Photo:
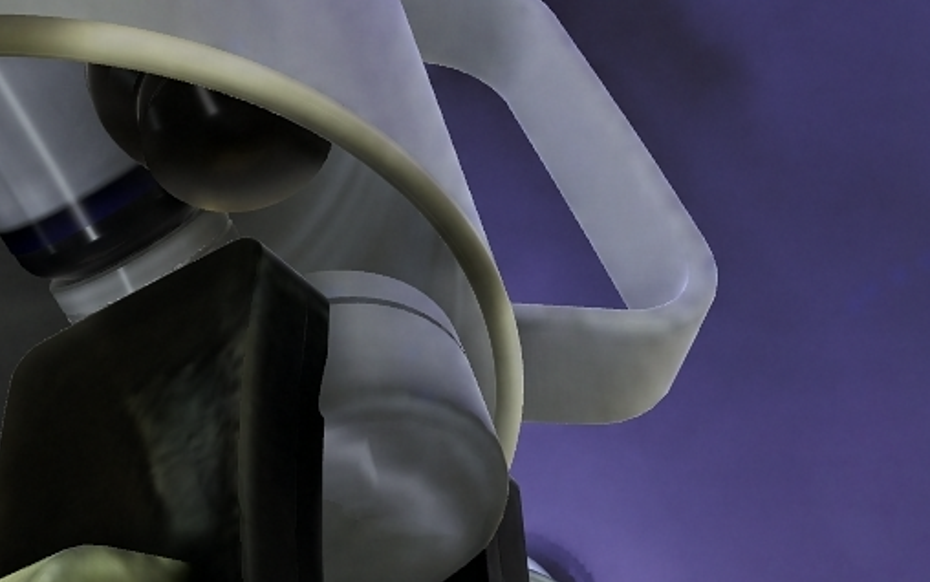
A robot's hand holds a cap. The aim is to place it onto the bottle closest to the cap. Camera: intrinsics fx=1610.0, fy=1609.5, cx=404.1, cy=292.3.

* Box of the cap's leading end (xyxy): [165, 267, 460, 495]
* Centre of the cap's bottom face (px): (315, 387)
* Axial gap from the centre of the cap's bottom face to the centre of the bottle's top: 28.4 mm
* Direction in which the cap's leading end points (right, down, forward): [-0.25, -0.61, 0.75]
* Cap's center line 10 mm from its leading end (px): (346, 485)
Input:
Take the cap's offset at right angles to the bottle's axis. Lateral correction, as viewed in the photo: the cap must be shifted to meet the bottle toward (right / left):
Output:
Left
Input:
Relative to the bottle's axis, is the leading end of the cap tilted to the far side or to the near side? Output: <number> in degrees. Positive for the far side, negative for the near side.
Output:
3
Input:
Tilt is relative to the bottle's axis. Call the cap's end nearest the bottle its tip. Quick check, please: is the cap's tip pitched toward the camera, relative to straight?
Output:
No
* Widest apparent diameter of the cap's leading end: 301 px
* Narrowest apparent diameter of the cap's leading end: 219 px
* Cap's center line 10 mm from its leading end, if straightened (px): (338, 493)
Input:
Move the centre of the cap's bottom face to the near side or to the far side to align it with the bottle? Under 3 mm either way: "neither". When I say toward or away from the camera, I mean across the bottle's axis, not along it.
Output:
neither
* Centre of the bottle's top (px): (239, 137)
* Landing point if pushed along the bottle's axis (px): (264, 149)
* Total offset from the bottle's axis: 2.5 mm
